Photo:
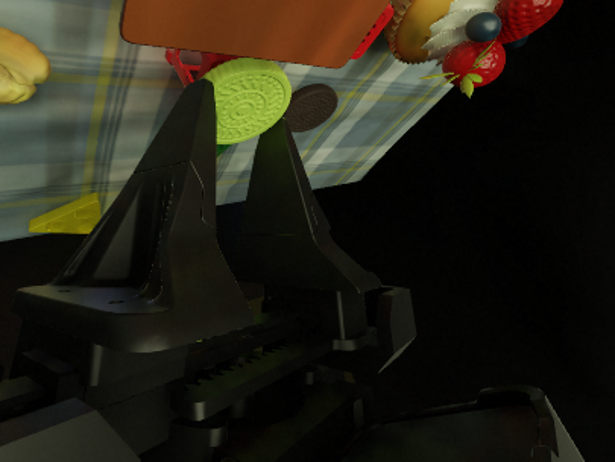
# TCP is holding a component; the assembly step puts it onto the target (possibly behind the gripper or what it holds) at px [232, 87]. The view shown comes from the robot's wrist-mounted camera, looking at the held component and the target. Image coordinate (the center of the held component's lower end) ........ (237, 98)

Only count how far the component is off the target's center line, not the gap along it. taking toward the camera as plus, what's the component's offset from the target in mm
+1.8 mm

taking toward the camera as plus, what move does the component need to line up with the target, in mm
-1.8 mm

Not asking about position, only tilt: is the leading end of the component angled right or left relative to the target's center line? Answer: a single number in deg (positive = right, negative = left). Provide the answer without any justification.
-1

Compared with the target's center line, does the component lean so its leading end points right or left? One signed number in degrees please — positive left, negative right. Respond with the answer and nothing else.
+1

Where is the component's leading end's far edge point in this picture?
(249, 126)

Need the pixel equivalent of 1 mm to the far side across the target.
1.6

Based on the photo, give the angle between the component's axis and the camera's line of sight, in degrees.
50 degrees

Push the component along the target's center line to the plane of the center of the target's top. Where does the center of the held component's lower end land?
(231, 84)

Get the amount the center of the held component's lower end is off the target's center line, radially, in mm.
1.8 mm
